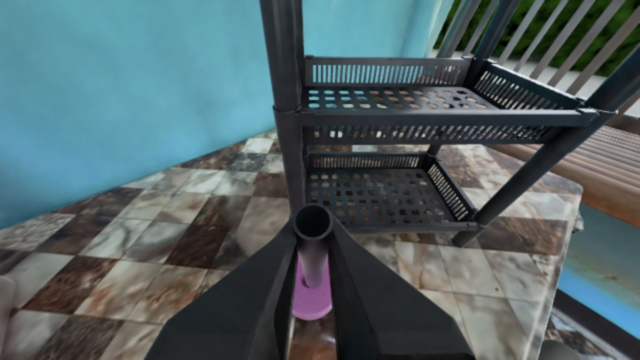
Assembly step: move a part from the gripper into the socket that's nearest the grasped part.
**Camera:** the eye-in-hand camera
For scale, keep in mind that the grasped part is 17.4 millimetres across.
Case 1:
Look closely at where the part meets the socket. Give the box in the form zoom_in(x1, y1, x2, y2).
zoom_in(270, 230, 370, 330)
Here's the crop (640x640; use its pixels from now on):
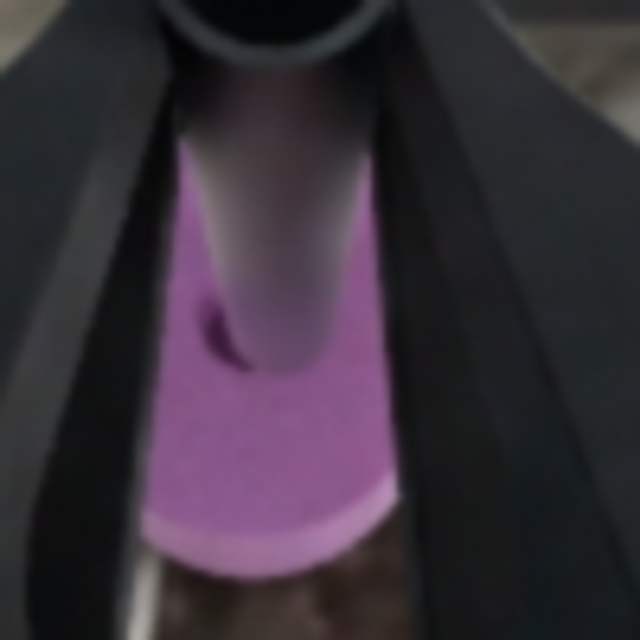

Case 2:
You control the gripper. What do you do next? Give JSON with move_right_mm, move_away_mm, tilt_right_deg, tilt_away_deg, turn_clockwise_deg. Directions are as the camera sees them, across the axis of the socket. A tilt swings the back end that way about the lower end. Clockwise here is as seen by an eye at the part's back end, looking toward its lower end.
{"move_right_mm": -4.6, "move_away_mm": 13.0, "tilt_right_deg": 0, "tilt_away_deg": 9, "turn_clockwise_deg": 0}

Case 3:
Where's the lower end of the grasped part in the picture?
x=282, y=313

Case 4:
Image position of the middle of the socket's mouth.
x=255, y=306

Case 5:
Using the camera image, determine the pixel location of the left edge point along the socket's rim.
x=195, y=309

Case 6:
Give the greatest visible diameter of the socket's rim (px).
127 px

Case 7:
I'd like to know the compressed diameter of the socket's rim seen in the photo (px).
119 px

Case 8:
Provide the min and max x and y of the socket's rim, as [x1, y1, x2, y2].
[195, 244, 315, 371]

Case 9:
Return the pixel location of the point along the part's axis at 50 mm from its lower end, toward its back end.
x=280, y=243

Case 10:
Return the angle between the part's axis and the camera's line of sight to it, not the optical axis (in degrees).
9 degrees

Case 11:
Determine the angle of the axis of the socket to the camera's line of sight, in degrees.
19 degrees

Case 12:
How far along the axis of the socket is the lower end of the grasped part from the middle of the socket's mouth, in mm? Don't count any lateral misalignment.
Can't tell exactly from this far: roughly 17 to 44 mm. A closer look would settle it.

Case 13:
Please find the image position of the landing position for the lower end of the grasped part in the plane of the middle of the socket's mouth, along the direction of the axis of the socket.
x=282, y=381
